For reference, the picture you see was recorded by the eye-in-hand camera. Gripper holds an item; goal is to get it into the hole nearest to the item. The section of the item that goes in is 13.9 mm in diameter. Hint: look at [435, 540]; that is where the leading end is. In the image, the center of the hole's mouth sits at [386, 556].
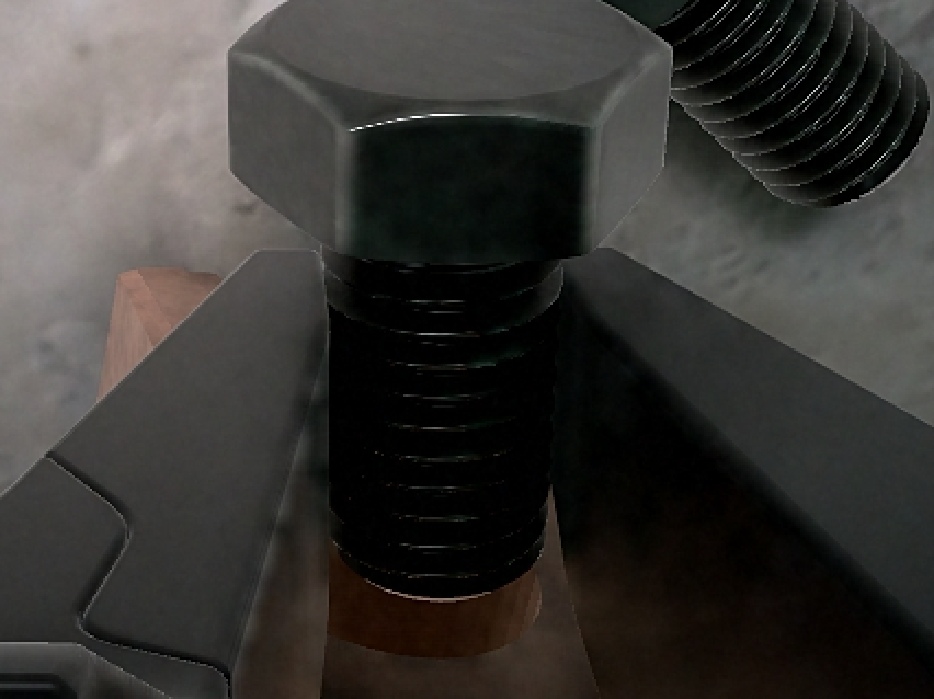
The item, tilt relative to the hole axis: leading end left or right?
right
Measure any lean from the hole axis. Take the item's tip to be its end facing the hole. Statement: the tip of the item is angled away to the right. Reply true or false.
true
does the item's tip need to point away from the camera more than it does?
no
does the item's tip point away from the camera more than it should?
yes
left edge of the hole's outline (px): [236, 512]
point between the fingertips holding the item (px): [404, 330]
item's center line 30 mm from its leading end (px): [451, 94]
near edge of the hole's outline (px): [362, 646]
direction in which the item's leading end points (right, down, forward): [0.03, 0.93, 0.37]
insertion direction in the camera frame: [-0.16, 0.93, 0.32]
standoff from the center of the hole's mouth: 1.9 mm
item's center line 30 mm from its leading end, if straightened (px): [547, 90]
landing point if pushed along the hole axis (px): [429, 566]
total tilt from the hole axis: 11°
